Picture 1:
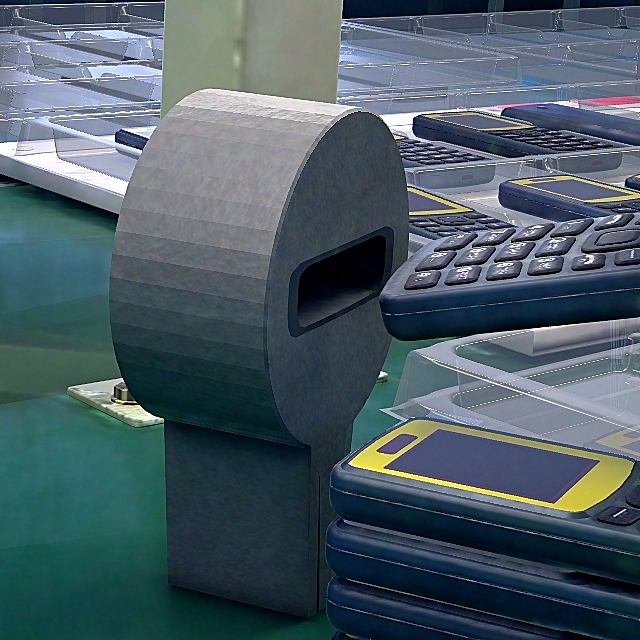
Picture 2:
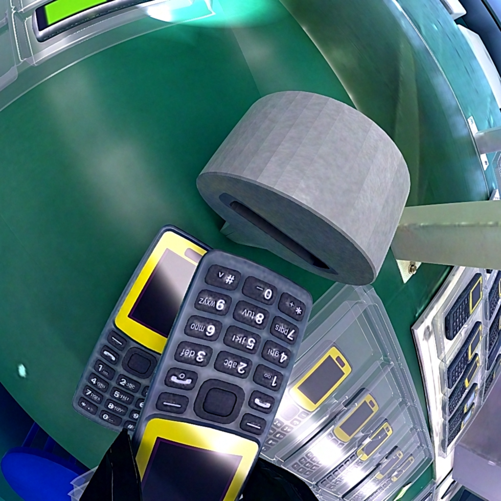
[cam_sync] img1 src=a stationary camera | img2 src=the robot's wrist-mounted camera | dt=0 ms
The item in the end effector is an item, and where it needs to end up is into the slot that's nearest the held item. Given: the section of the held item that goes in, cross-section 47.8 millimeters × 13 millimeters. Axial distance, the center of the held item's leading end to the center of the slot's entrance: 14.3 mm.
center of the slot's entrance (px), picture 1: (343, 279)
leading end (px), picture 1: (399, 289)
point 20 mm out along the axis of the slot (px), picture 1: (421, 292)
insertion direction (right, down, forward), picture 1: [-0.90, -0.16, 0.40]
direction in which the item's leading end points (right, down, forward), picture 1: [-0.92, 0.10, 0.37]
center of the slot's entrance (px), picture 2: (281, 237)
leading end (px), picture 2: (263, 268)
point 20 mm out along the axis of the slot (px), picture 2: (256, 280)
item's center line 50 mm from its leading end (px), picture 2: (218, 390)
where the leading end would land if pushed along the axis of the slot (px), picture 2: (281, 237)
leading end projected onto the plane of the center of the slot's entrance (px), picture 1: (343, 279)
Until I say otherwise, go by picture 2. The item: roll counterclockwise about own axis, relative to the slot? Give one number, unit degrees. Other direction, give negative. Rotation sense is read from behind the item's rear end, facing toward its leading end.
+7
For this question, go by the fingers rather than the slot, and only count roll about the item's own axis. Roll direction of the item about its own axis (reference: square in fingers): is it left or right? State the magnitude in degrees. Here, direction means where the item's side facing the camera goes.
left, 9°
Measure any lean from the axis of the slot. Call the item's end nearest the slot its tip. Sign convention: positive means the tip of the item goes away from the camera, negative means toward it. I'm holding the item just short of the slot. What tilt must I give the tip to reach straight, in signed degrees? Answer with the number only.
-11
